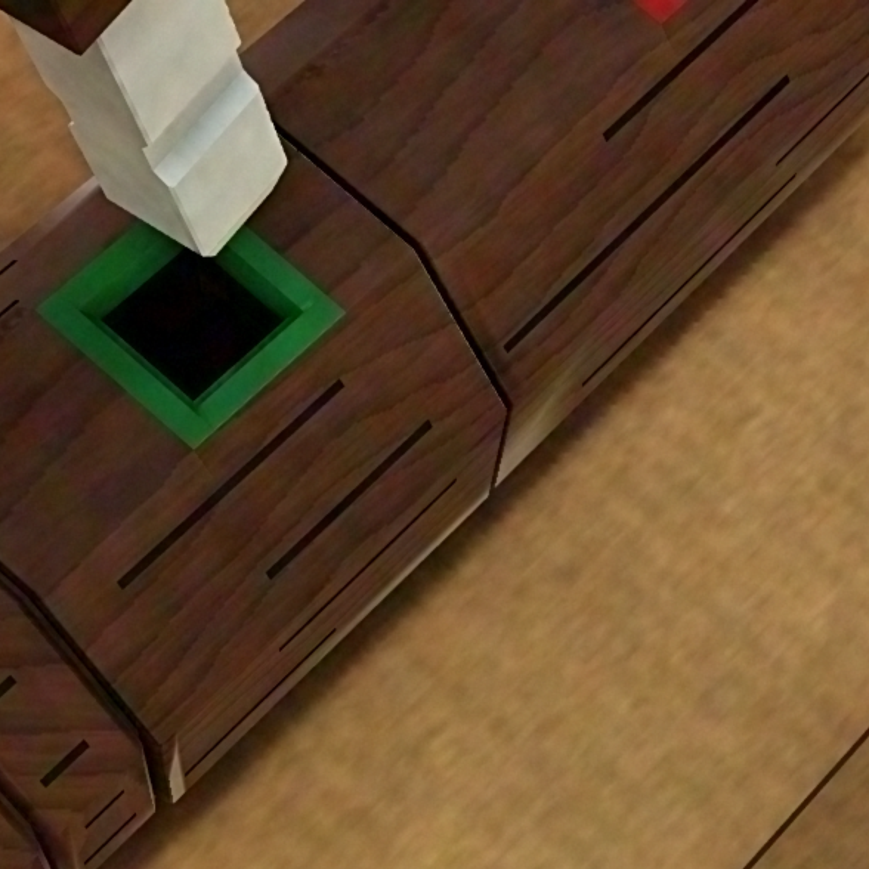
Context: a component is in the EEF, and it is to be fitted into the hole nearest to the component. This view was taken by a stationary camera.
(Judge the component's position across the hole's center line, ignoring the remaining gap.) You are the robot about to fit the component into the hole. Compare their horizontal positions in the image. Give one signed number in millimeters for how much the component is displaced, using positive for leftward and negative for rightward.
-2.2 mm

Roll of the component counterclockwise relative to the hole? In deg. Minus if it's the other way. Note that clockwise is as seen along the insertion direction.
5

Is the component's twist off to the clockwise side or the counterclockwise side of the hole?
counterclockwise

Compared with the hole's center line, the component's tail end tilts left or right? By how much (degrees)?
left, 14°

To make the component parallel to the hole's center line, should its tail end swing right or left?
right

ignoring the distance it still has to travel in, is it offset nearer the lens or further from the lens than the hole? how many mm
further from the lens, 3.3 mm

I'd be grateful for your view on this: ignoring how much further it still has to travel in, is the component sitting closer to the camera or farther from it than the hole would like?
farther

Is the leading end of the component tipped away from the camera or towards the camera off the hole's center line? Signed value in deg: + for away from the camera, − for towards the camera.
-4

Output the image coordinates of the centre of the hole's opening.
[191, 311]

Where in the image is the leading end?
[207, 202]

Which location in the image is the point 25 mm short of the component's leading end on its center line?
[119, 12]

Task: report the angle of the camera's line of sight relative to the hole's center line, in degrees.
30°

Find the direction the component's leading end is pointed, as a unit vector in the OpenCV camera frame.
[0.10, 0.34, 0.94]

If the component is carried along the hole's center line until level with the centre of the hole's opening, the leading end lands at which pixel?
[212, 280]

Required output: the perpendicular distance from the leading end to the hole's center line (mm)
4.0 mm
